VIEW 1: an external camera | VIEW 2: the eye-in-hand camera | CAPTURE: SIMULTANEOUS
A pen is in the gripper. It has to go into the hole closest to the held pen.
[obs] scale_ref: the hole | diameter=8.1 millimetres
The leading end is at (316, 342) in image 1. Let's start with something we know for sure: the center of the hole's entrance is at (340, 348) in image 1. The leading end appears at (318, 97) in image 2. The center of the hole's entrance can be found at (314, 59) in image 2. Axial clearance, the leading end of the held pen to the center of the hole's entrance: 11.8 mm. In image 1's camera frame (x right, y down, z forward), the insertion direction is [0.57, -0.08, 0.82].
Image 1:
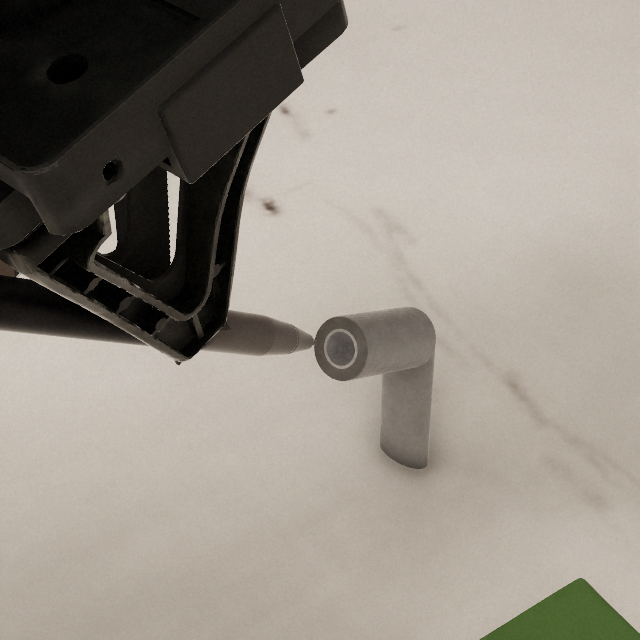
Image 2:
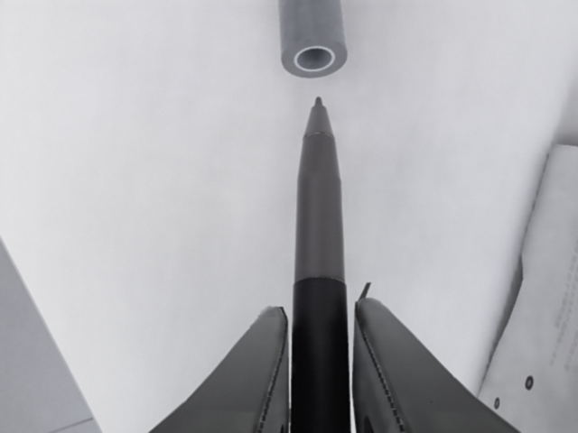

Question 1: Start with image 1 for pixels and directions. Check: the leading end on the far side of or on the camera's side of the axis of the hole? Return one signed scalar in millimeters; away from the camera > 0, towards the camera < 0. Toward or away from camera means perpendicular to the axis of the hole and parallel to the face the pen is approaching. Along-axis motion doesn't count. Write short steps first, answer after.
Image 1: leading end at (316, 342), hole at (340, 348)
Image 2: leading end at (318, 97), hole at (314, 59)
Let g be the gap along the axis, d the offset away from image 1's camera, and s the offset downward in image 1
s ≈ -2.3 mm
In image 1 it looks 5.3 mm out along the axis: 0.56 g + 0.83 d = 5.3
In image 2 it looks 8.0 mm out along the axis: 0.82 g + 0.29 d + 0.5 s = 8.0
Solving: g = 11.7 mm, d = -1.5 mm
Final answer: -1.5

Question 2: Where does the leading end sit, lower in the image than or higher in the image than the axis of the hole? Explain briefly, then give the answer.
Leading end at (316, 342), hole at (340, 348)
Gap along the axis ≈ 11.8 mm
Pushed straight in, it lands at (344, 338)
Its miss has a component of 9.8 px up in the image
Scale that way ≈ 4.22 px/mm
Offset = 9.8 / 4.22 = 2.3 mm
Final answer: higher
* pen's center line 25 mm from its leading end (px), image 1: (249, 334)
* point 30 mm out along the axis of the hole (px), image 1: (265, 361)
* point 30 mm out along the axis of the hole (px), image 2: (325, 178)
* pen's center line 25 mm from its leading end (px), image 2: (319, 197)
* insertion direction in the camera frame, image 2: [-0.06, -0.95, 0.30]
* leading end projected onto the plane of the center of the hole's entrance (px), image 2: (314, 51)
